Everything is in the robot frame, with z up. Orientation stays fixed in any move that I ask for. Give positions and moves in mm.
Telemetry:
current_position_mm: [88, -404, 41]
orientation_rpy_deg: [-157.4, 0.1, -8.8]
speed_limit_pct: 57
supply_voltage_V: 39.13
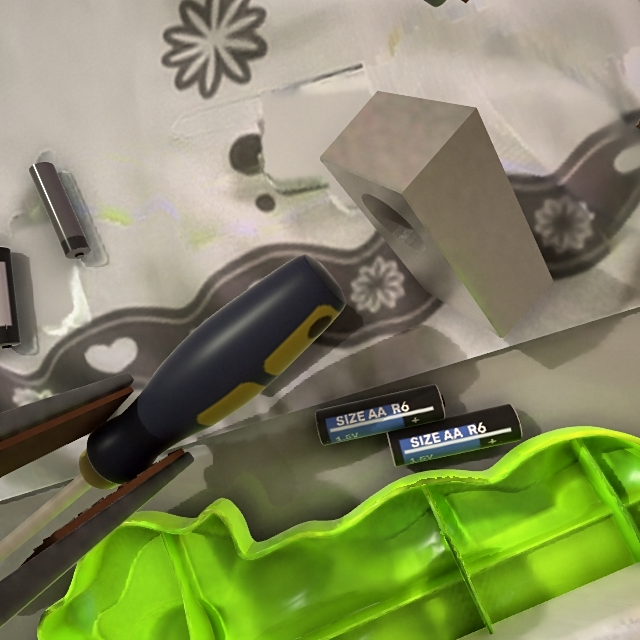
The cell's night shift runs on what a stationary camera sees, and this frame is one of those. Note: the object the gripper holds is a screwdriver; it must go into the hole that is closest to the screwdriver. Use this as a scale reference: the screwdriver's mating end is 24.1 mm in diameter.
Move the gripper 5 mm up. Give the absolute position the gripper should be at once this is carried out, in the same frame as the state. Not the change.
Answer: [88, -404, 46]
